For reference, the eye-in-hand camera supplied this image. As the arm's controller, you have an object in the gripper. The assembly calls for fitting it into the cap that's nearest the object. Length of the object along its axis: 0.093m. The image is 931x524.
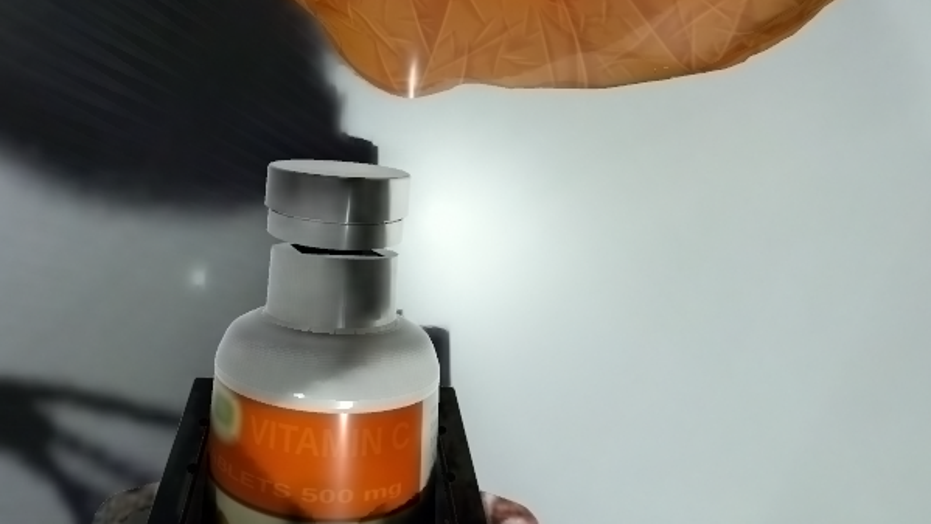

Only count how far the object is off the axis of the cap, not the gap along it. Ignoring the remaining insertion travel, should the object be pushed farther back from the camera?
Yes.
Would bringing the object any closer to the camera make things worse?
Yes
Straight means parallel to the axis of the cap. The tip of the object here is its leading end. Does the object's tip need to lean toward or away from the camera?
It needs to lean toward the camera.
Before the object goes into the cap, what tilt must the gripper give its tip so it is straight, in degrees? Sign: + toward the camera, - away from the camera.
+8.1°
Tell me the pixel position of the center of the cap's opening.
(335, 231)
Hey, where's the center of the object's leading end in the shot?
(335, 249)
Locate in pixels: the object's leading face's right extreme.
(398, 253)
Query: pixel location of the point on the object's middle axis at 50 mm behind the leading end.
(321, 467)
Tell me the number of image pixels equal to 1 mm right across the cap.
3.6
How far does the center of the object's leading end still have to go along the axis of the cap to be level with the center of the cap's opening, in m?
0.003 m
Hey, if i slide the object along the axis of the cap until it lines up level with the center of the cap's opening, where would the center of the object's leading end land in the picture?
(335, 239)
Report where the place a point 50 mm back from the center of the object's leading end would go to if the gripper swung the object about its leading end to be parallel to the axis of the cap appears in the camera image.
(319, 450)
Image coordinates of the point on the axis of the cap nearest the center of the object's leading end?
(334, 241)
